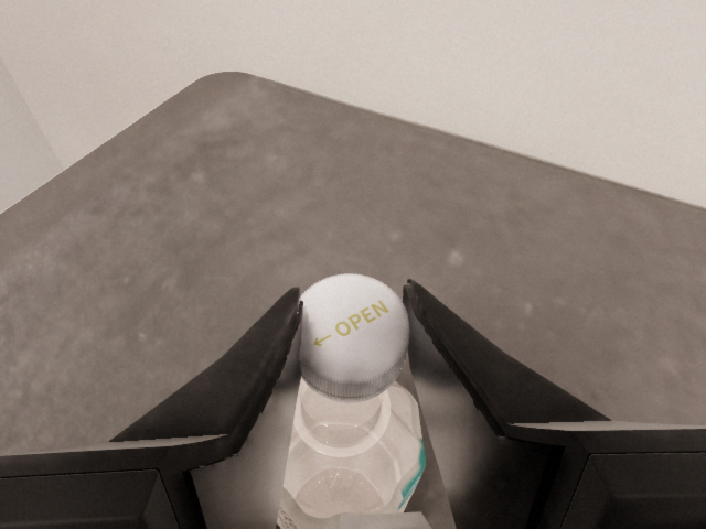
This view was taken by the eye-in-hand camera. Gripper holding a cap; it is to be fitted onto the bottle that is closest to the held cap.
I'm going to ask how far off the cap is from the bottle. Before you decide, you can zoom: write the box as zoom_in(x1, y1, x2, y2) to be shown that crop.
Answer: zoom_in(220, 270, 430, 480)
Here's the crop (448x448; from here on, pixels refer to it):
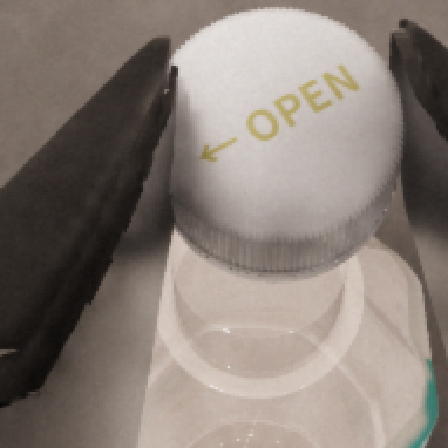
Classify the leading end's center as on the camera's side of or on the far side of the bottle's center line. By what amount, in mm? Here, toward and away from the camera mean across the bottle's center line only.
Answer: far side, 4.3 mm
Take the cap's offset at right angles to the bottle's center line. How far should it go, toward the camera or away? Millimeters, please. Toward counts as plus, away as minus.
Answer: +4.3 mm
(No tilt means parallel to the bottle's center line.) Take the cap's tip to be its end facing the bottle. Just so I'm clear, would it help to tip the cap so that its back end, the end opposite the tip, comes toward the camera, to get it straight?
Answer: No
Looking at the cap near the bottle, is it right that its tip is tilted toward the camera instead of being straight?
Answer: No
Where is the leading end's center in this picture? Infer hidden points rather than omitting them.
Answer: x=276, y=165
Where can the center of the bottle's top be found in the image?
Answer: x=260, y=248
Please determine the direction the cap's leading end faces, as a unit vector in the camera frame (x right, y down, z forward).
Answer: [-0.01, 0.55, 0.84]
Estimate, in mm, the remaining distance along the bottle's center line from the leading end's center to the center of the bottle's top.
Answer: 15.1 mm
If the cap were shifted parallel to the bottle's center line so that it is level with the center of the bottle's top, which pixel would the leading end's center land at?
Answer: x=274, y=219
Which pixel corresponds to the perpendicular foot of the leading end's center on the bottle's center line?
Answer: x=260, y=196
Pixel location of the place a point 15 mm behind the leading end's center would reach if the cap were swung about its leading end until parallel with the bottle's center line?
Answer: x=278, y=101
